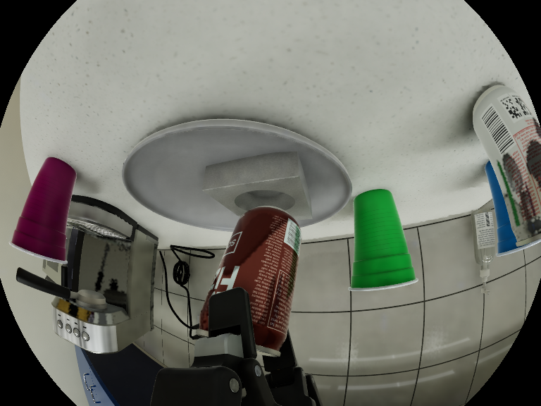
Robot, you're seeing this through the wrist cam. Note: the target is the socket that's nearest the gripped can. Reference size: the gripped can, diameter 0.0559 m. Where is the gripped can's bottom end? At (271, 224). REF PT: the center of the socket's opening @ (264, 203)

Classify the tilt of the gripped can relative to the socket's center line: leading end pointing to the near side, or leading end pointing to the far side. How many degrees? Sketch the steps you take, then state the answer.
If it were straight, the gripped can would be seen about 74° from end-on
It's seen about 49° from end-on
Its back end leans 74 - 49 = 25° to the near side, so its leading end points to the far side
Final answer: Far side, 25°

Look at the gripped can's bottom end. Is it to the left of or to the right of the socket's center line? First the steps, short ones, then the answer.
Leading end at (271, 224), socket at (264, 203)
Gap along the axis ≈ 21.8 mm
Pushed straight in, it lands at (271, 201)
Its miss has a component of 6.6 px right
Scale that way ≈ 1.08 px/mm
Offset = 6.6 / 1.08 = 6.1 mm
Final answer: Right

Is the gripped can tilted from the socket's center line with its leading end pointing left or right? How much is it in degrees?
Right, 12°

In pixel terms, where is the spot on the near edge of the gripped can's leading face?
(274, 205)

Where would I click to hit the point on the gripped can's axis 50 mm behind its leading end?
(257, 274)

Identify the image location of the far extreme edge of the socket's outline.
(265, 213)

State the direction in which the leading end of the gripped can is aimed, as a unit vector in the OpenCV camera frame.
[0.20, -0.66, 0.73]

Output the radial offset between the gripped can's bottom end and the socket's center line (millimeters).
8.1 mm
